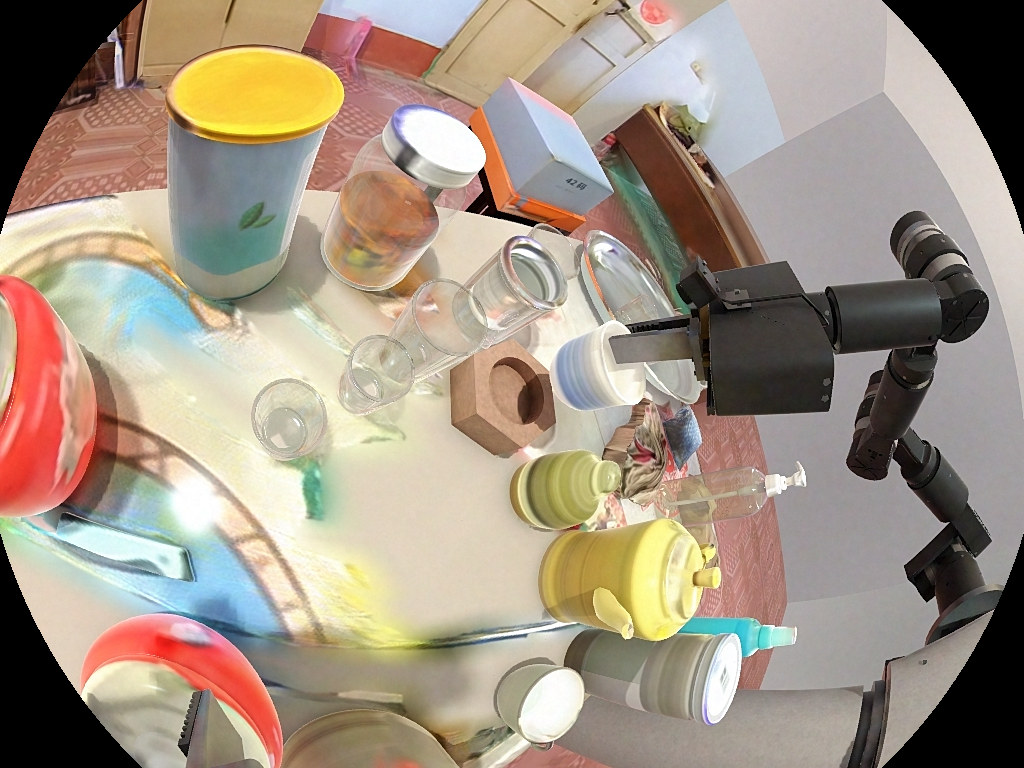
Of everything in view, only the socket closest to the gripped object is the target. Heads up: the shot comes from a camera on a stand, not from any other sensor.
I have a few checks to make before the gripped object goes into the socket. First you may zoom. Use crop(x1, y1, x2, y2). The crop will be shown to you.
crop(430, 230, 680, 480)
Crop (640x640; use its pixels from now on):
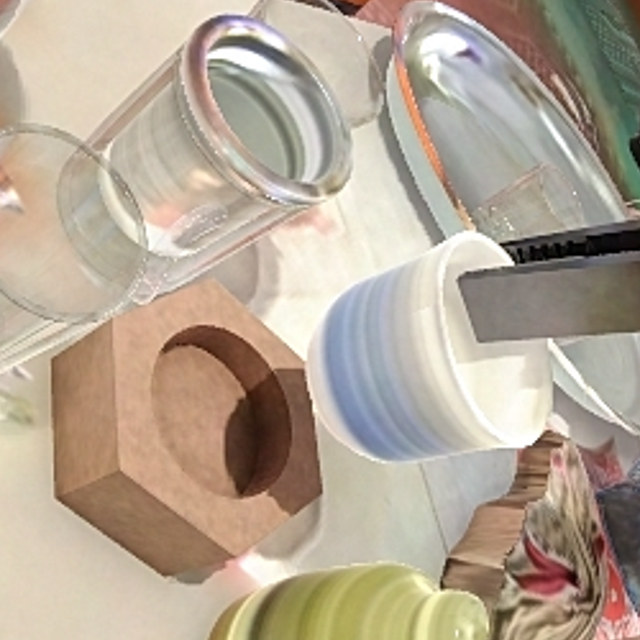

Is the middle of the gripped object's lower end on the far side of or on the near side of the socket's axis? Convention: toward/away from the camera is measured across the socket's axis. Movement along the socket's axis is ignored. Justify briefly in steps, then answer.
Leading end at (346, 384), socket at (225, 410)
Gap along the axis ≈ 44.9 mm
Pushed straight in, it lands at (253, 424)
Its miss has a component of 20.3 px to the far side
Scale that way ≈ 2.05 px/mm
Offset = 20.3 / 2.05 = 9.9 mm
So: far side

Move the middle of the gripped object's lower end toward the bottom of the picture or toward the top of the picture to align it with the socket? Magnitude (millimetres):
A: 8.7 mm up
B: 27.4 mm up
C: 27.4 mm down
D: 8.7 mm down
A

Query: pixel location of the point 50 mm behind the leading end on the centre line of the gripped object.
(479, 343)

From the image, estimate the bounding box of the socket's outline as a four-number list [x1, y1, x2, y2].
[150, 325, 291, 498]

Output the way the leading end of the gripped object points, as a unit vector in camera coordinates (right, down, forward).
[-0.67, 0.23, 0.70]
